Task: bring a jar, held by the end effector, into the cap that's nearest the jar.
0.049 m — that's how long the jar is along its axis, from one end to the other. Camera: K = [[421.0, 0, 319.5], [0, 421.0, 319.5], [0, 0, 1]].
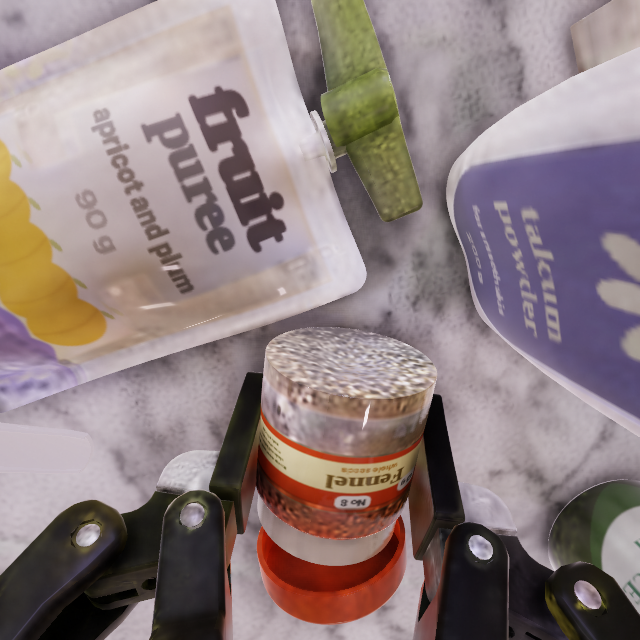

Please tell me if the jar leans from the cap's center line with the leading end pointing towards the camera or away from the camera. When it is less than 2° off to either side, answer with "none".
Away
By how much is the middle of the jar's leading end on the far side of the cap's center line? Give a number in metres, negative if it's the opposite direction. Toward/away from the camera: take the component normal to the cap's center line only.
0.0007
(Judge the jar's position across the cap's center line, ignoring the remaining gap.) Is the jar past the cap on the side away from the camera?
Yes
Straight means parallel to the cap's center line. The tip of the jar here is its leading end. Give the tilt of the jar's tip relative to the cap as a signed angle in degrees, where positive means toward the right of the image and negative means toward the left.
-14°
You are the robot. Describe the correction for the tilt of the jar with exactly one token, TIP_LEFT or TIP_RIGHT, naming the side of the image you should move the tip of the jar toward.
TIP_RIGHT
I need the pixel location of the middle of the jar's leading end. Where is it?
(326, 505)
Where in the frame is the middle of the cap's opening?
(330, 530)
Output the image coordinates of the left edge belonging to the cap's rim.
(260, 541)
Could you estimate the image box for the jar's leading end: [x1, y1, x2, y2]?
[257, 461, 395, 565]
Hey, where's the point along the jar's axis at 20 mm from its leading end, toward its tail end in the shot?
(335, 448)
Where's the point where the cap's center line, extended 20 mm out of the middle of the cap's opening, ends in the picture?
(322, 472)
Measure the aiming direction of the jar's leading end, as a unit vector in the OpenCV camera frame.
[-0.12, 0.94, 0.32]
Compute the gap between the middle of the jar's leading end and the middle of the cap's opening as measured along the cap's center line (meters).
0.0083
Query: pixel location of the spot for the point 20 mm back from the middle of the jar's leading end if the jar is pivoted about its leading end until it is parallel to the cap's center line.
(318, 445)
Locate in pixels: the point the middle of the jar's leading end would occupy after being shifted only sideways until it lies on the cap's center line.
(326, 507)
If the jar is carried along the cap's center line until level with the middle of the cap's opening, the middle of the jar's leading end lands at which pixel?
(329, 528)
